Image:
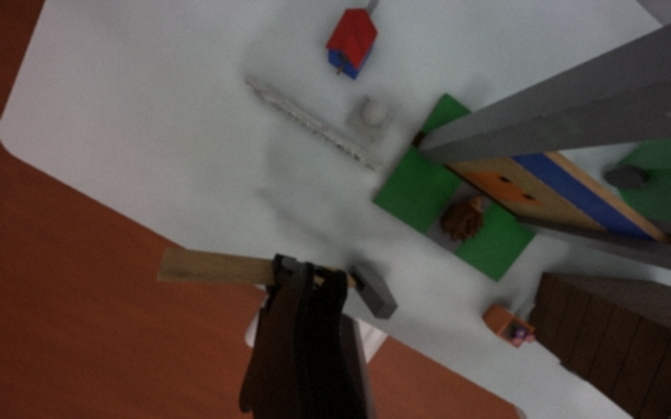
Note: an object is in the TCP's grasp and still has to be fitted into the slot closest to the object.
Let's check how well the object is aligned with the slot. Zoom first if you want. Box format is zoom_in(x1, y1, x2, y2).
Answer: zoom_in(320, 230, 430, 340)
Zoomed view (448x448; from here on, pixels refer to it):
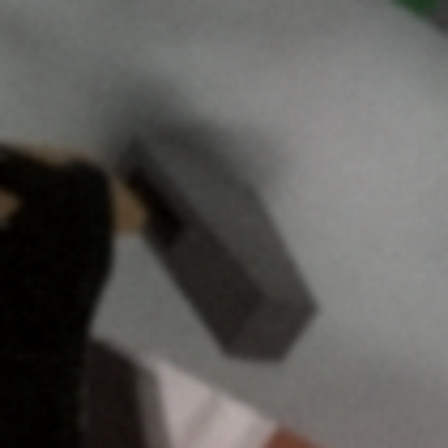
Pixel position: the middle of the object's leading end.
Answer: (115, 192)
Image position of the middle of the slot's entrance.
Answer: (151, 205)
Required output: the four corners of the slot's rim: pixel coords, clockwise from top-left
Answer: (137, 161), (186, 225), (167, 252), (120, 186)
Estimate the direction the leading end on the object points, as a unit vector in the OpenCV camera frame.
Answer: [0.75, 0.27, 0.60]
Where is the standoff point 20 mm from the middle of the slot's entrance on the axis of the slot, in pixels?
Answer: (99, 191)
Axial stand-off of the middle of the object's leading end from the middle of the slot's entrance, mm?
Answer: 21.8 mm
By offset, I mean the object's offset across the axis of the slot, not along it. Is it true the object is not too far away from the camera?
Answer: Yes
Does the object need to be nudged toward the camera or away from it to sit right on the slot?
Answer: Away from it
